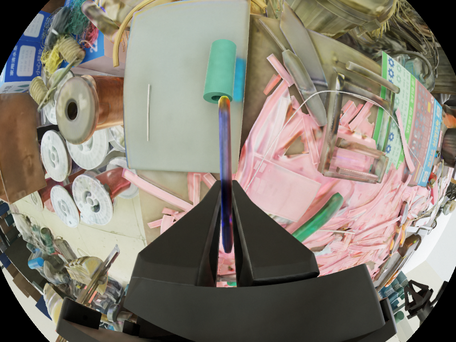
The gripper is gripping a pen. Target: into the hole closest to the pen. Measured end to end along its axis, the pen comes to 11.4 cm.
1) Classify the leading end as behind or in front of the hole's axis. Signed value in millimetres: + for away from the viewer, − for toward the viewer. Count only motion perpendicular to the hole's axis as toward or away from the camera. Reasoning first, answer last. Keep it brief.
Leading end at (224, 97), hole at (217, 98)
Gap along the axis ≈ 0.9 mm
Pushed straight in, it lands at (224, 96)
Its miss has a component of 2.7 px toward the viewer
Scale that way ≈ 0.55 px/mm
Offset = 2.7 / 0.55 = 4.9 mm
Answer: -4.9

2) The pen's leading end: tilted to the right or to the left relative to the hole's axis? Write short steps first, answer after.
Leading end at (224, 97)
50 mm back along its center line: (225, 165)
If it were straight, that would be at (218, 165)
The difference has a component of 7.4 px to the right
At about 1.46 px/mm, that's 7.4 / 1.46 = 5.1 mm
Its tail end leans asin(5.1 / 50) = 6° that way, so its leading end points to the left
Answer: Left
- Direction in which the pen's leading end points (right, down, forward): [-0.02, -1.00, 0.00]
